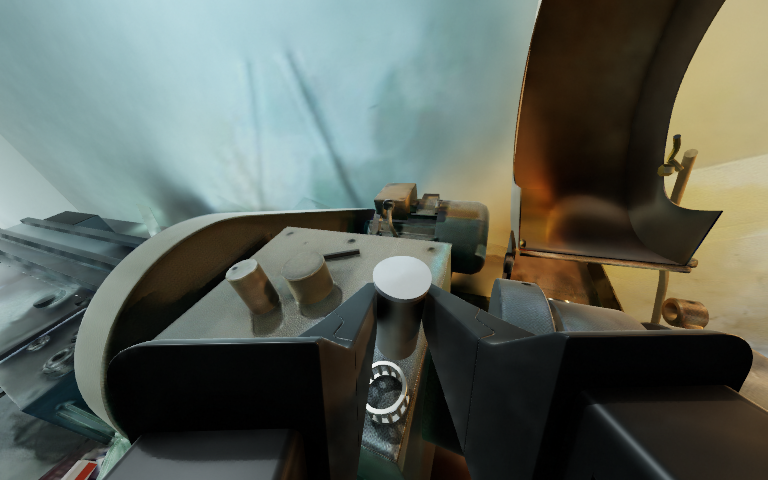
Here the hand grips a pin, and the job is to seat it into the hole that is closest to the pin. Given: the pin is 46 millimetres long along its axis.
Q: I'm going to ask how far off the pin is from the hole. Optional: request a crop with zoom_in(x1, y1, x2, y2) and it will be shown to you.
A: zoom_in(300, 230, 510, 440)
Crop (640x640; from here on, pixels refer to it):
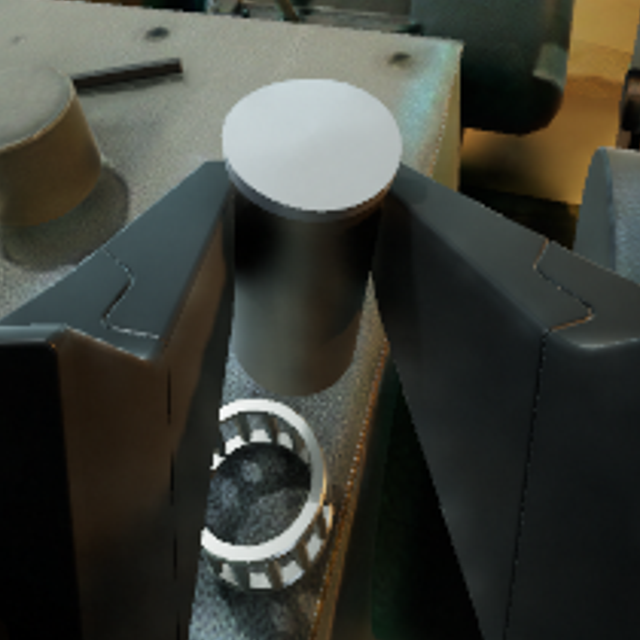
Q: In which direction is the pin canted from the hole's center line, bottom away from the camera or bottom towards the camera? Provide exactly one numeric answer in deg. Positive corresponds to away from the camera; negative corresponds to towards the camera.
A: 4
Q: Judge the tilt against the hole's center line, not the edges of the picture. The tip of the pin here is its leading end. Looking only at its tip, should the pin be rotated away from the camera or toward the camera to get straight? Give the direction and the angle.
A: Toward the camera, 4°
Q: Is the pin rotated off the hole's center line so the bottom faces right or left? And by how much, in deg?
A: Left, 9°
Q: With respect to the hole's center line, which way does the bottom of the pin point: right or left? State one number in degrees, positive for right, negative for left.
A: -9
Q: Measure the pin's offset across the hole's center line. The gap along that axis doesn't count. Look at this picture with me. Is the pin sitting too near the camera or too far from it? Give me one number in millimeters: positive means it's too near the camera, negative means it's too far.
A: -9.5 mm
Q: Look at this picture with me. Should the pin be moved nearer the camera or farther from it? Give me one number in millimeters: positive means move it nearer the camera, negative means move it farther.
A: +9.5 mm
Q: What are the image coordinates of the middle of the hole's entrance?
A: x=249, y=473
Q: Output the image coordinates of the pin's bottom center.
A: x=293, y=335
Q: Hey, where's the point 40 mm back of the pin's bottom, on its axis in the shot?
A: x=308, y=167
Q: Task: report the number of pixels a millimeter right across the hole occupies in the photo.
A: 6.3
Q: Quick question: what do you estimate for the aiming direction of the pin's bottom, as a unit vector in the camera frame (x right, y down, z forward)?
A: [-0.02, 0.79, 0.61]
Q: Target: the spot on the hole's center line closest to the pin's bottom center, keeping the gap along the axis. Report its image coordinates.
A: x=230, y=419
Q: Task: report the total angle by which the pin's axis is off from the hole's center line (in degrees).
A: 10°
